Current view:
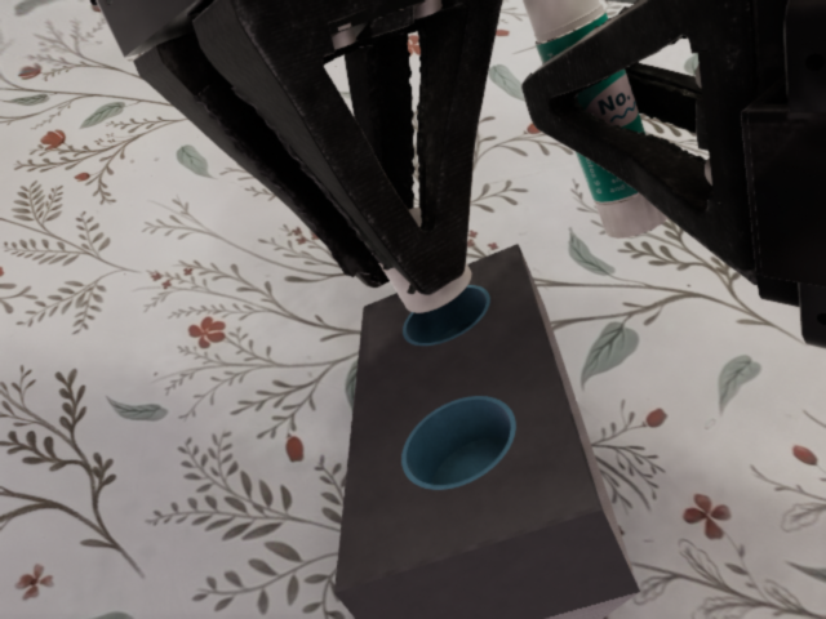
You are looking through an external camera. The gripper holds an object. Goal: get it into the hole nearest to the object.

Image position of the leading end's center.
(438, 289)
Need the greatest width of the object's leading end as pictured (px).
74 px
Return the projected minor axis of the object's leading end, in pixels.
32 px
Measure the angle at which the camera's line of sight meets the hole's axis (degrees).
60°
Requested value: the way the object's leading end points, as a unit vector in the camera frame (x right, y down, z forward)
[0.47, 0.77, 0.44]
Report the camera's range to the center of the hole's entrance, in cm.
18.6 cm
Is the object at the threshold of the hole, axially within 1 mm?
no
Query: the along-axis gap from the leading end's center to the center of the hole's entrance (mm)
7.1 mm
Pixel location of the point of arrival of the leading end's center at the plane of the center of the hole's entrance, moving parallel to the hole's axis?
(449, 309)
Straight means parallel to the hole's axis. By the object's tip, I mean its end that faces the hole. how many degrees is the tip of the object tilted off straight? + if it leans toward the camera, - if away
+2°
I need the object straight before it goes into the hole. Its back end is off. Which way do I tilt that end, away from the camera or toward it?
Toward the camera.
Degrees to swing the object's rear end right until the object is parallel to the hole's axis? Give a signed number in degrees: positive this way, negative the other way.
3
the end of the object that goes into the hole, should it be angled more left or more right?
left
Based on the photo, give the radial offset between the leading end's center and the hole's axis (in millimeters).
1.8 mm
